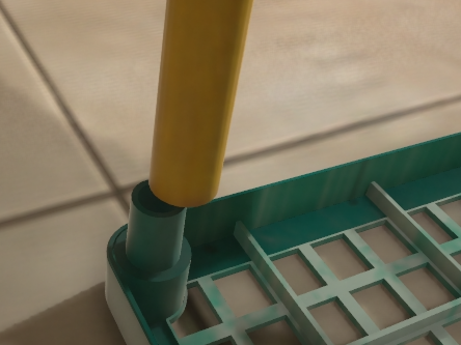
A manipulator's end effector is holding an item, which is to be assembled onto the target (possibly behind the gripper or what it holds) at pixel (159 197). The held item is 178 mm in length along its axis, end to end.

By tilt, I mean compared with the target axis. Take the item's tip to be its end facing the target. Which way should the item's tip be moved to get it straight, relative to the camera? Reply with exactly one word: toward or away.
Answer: away
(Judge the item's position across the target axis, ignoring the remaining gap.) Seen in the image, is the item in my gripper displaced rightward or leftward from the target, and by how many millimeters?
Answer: Rightward, 6 mm
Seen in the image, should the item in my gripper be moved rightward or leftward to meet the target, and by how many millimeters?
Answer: Leftward, 6 mm
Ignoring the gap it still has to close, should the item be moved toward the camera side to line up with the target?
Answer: Yes
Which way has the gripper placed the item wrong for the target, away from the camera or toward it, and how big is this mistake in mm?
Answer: Away from the camera, 4 mm.
